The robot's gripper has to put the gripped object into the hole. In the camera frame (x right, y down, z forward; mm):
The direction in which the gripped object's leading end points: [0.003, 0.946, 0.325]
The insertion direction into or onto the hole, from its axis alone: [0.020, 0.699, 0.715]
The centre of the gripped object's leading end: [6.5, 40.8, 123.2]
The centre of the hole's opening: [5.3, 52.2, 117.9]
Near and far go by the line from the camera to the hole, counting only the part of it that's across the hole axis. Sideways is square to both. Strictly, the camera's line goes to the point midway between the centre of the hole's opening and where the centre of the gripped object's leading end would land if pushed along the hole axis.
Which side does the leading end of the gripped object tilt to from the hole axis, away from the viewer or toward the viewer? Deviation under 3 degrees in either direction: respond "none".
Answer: toward
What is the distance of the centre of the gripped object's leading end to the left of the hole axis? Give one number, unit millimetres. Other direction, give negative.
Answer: 0
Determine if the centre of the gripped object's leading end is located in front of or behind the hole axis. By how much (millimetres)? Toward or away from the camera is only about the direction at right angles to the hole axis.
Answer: 12 mm behind
